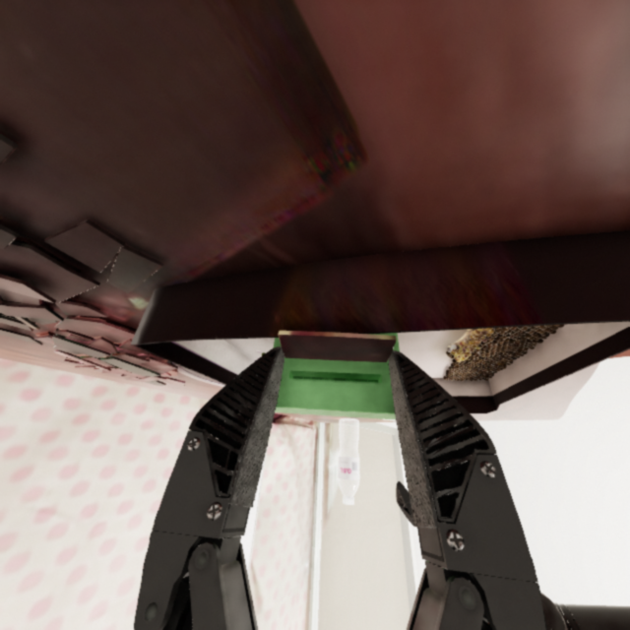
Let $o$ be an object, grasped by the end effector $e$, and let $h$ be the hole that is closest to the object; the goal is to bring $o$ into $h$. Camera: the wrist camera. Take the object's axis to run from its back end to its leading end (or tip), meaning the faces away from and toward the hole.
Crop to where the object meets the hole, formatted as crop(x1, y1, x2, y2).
crop(250, 290, 410, 450)
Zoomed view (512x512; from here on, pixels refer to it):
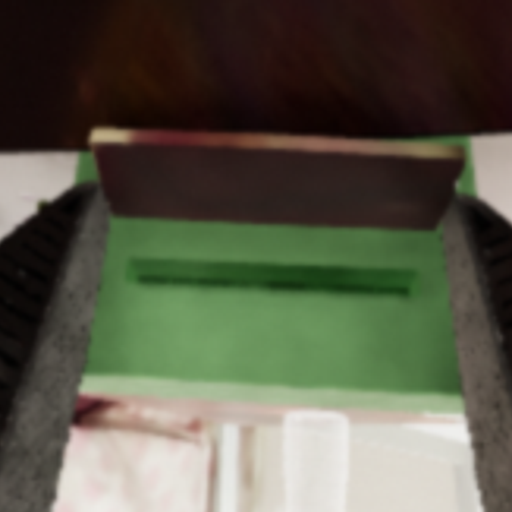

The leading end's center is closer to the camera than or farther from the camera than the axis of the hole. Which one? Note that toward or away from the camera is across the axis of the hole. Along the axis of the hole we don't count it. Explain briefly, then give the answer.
Leading end at (269, 220), hole at (270, 276)
Gap along the axis ≈ 28.1 mm
Pushed straight in, it lands at (270, 265)
Its miss has a component of 10.7 px farther from the camera
Scale that way ≈ 4.69 px/mm
Offset = 10.7 / 4.69 = 2.3 mm
Answer: Farther

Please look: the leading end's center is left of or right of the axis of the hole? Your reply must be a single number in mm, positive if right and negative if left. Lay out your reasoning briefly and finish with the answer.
Leading end at (269, 220), hole at (270, 276)
Gap along the axis ≈ 28.1 mm
Pushed straight in, it lands at (270, 265)
Its miss has a component of 0.7 px right
Scale that way ≈ 4.71 px/mm
Offset = 0.7 / 4.71 = 0.1 mm
Answer: 0.1

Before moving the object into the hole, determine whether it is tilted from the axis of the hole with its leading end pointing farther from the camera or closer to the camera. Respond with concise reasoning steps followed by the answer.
If it were straight, the object would be seen about 20° from end-on
It's seen about 30° from end-on
Its back end leans 30 - 20 = 10° farther from the camera, so its leading end points closer to the camera
Answer: Closer

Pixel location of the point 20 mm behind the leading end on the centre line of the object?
(271, 156)

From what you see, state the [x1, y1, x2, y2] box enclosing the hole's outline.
[124, 257, 421, 296]

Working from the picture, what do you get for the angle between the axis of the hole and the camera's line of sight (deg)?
16 degrees

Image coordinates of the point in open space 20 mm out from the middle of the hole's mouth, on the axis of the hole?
(269, 246)

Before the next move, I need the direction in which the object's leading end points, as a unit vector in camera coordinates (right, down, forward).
[0.05, 0.65, 0.76]

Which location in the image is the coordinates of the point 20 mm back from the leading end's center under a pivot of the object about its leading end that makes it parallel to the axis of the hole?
(268, 176)
